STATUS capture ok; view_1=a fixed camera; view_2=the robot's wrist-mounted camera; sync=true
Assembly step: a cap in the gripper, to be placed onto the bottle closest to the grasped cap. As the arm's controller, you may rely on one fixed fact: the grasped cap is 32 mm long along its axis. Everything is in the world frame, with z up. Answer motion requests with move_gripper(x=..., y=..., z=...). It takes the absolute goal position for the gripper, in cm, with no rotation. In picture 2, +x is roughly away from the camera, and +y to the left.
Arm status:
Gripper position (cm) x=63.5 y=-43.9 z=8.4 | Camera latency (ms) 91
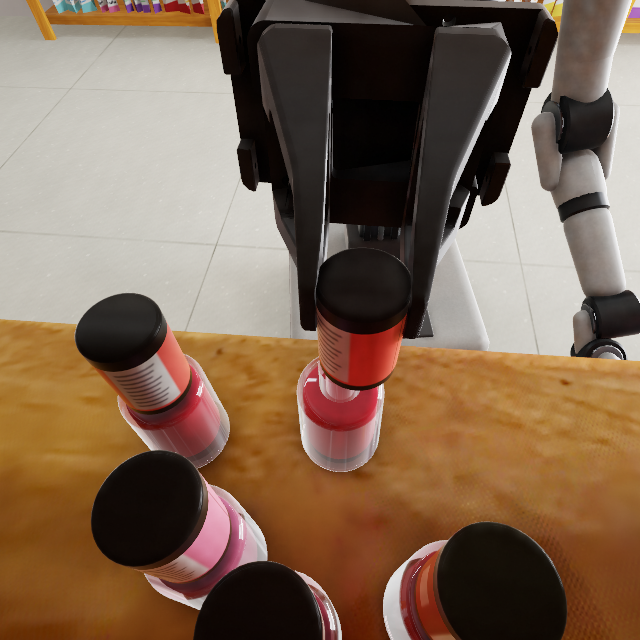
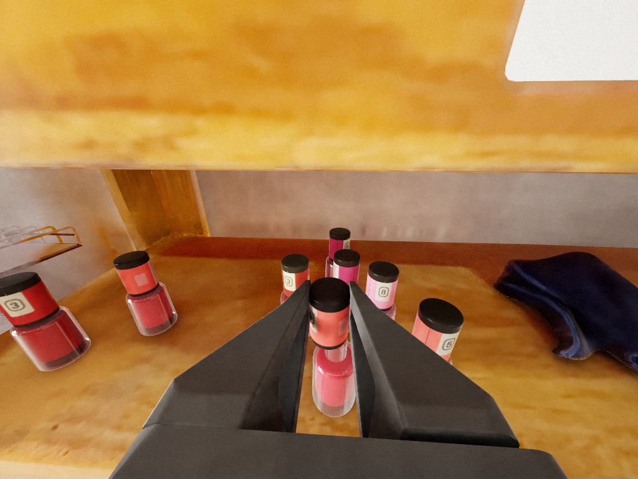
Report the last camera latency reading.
91 ms
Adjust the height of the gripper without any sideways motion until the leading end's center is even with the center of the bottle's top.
move_gripper(x=63.5, y=-43.9, z=7.9)
